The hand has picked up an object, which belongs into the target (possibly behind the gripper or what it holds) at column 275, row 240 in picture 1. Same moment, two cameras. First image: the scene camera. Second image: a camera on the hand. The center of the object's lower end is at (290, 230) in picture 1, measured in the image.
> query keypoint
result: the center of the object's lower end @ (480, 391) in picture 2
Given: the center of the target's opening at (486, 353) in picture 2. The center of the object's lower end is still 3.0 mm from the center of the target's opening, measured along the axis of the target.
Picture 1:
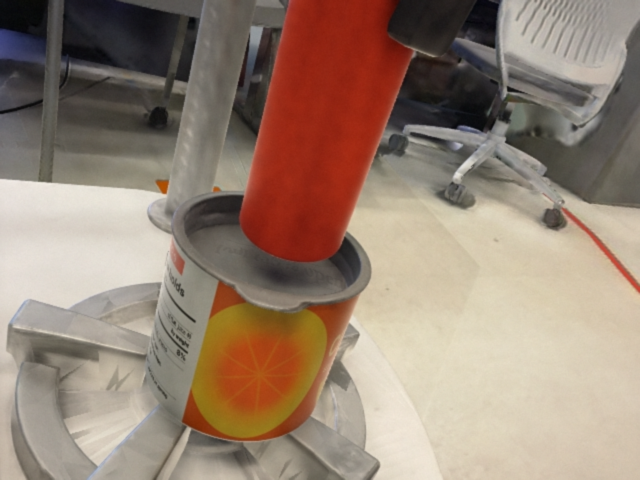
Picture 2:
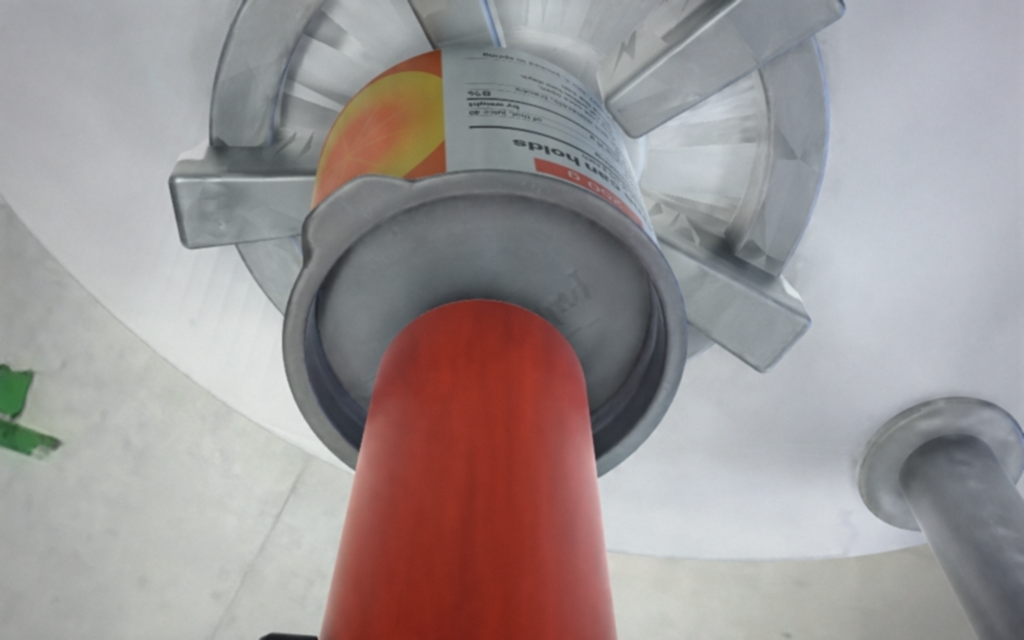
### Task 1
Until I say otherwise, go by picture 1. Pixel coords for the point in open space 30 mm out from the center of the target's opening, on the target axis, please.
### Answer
(302, 156)

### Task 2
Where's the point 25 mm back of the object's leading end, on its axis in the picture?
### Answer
(310, 165)

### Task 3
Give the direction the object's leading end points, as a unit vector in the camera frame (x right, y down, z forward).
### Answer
[-0.27, 0.78, 0.56]

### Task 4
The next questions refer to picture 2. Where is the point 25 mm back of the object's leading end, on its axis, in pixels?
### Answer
(476, 473)

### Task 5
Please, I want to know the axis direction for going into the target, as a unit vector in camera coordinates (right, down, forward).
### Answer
[-0.04, -0.53, 0.84]

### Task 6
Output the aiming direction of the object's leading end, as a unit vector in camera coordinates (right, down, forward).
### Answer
[0.00, -0.43, 0.90]

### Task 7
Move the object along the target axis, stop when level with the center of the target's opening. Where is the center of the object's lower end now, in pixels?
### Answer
(480, 380)

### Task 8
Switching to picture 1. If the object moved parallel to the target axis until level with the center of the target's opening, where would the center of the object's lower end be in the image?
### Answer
(287, 238)

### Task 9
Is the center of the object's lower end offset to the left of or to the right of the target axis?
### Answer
right

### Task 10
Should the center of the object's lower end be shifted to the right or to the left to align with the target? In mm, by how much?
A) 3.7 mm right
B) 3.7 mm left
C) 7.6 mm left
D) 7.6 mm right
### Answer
B

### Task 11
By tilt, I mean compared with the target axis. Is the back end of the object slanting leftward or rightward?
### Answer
It slants leftward.

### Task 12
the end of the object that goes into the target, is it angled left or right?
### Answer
right

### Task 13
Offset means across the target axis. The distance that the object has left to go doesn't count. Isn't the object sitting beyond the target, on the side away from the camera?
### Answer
Yes

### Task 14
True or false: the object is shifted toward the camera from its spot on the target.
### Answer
False

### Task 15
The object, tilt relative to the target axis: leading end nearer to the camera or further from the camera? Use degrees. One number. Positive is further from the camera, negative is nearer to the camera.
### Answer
7

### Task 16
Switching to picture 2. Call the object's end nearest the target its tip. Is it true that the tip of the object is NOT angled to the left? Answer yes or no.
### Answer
yes

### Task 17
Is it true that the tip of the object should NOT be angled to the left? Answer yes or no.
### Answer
no

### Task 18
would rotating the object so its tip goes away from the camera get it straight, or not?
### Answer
no

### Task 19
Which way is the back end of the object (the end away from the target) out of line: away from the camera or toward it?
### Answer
Toward it

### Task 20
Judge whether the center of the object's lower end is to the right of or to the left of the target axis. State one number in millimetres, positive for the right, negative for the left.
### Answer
-1.2
